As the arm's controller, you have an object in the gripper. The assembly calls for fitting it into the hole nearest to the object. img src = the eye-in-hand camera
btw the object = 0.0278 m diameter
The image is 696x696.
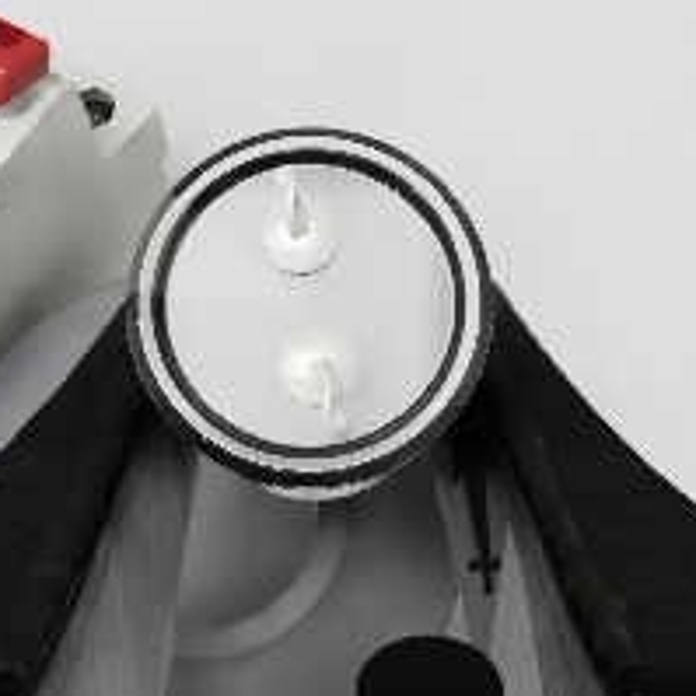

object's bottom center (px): (314, 375)
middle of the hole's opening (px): (195, 510)
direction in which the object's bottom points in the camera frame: [0.03, 0.29, 0.96]
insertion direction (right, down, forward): [0.04, 0.49, 0.87]
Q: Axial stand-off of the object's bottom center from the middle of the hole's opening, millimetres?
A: Hard to tell when looking along the axis: probably 10 to 25 mm. A look from the side would settle it.
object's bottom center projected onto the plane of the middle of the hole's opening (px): (317, 425)
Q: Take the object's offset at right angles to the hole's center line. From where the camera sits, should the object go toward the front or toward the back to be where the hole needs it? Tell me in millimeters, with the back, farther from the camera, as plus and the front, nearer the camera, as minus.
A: -7.2 mm
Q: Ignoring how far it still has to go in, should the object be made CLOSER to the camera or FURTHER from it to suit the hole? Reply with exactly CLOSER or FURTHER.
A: CLOSER
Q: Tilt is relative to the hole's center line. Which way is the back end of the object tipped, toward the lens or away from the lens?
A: Toward the lens
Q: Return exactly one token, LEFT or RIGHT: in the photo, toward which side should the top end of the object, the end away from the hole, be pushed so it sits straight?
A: RIGHT
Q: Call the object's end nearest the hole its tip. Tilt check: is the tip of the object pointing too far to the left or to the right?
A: right
